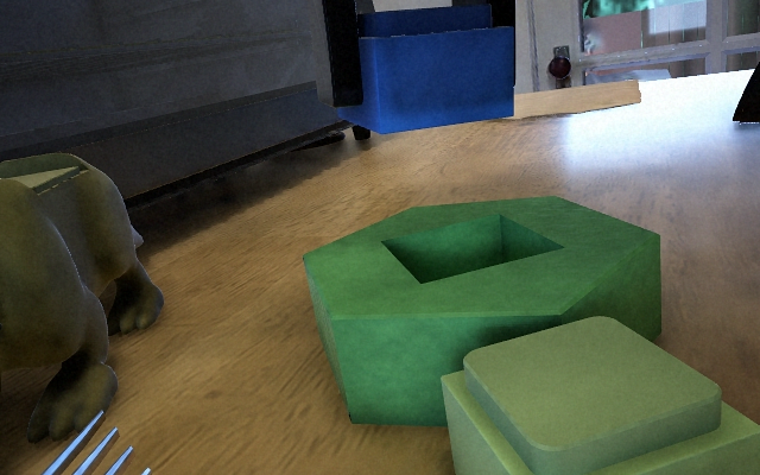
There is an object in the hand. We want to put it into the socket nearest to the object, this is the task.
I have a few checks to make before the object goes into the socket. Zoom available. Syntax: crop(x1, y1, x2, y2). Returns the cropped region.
crop(300, 0, 740, 440)
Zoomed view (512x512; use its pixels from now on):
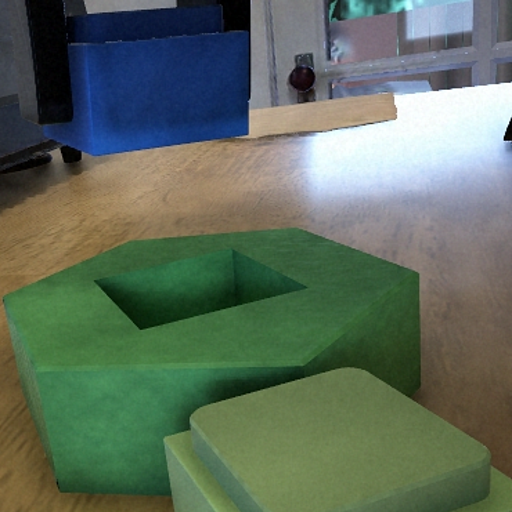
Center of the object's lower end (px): [139, 135]
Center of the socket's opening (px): [191, 283]
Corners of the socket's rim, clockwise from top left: [93, 280], [231, 248], [309, 287], [140, 330]
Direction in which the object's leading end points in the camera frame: [0.07, 0.94, 0.34]
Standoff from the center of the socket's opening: 29.8 mm
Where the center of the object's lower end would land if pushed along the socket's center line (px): [158, 271]
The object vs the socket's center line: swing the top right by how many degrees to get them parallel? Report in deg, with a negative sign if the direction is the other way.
-5
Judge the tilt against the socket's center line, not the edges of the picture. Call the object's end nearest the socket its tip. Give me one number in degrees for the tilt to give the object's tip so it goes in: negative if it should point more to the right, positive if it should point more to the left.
-5°
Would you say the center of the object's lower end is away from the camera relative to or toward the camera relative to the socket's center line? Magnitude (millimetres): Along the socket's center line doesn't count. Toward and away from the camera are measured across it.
Away, 10.7 mm
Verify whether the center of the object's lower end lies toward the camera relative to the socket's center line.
No
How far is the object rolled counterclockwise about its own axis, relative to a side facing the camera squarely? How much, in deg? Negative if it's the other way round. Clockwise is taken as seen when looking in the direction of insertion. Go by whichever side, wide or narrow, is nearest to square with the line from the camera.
+23
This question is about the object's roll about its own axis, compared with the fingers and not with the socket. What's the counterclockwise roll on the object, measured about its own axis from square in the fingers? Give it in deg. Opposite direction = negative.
+5
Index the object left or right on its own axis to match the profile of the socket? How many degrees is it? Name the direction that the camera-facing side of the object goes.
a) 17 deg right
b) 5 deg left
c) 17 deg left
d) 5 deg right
b
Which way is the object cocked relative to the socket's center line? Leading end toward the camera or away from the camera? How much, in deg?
Away, 2 deg
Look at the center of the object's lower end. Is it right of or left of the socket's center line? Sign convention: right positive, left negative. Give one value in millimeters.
-6.6
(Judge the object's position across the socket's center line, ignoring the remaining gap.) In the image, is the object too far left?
Yes
